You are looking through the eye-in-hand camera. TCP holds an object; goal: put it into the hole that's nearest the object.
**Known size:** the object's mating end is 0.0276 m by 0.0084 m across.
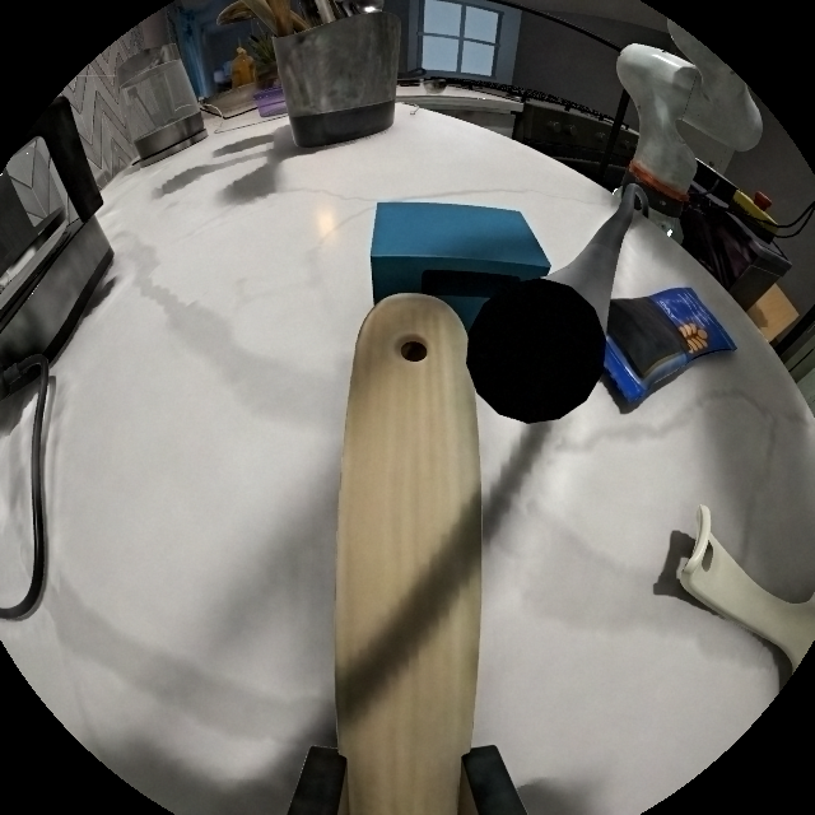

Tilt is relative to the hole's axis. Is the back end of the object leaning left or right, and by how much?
Left, 3°
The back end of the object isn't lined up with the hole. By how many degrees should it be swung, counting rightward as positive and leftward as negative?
+3°
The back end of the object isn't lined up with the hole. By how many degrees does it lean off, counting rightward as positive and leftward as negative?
-3°
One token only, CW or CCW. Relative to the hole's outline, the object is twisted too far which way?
CW
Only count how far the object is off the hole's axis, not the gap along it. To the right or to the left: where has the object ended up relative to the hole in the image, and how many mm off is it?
To the left, 17 mm
